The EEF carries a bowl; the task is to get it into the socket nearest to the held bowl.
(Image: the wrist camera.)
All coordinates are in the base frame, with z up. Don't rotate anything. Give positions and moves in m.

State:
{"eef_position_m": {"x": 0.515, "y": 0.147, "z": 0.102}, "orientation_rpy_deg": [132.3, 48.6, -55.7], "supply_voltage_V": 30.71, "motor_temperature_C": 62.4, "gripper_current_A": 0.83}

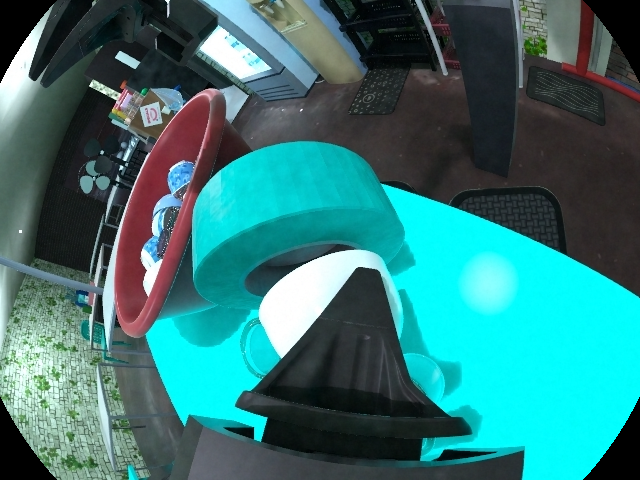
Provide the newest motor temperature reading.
62.4 C
